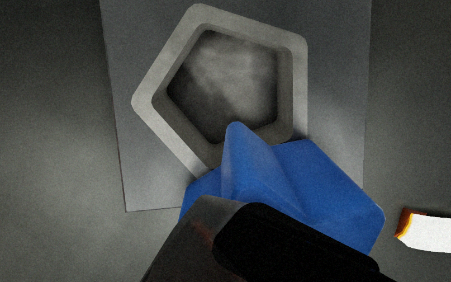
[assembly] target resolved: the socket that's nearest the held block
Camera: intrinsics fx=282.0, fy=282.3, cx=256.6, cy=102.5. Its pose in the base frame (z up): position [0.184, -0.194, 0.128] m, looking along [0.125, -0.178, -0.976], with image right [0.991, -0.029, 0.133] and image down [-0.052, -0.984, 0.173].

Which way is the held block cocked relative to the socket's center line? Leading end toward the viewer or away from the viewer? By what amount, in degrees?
1° toward
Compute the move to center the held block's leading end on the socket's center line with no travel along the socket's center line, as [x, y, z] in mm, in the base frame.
[-7.2, 28.1, 0.0]
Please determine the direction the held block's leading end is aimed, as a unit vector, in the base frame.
[0.00, 0.01, -1.00]
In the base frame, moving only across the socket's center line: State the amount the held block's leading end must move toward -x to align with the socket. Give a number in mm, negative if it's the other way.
7.2
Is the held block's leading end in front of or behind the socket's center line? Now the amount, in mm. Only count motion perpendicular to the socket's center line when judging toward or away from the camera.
29.0 mm behind
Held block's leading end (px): (257, 185)
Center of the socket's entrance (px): (230, 98)
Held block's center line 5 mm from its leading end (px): (259, 192)
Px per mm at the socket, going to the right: 3.4
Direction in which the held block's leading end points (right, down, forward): [-0.13, -0.19, 0.97]
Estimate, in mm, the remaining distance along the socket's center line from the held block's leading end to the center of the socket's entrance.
Hard to tell from nearly end-on: roughly 0 to 5 mm. A side view would help.
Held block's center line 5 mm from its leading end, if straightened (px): (259, 192)
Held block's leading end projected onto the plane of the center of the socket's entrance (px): (257, 184)
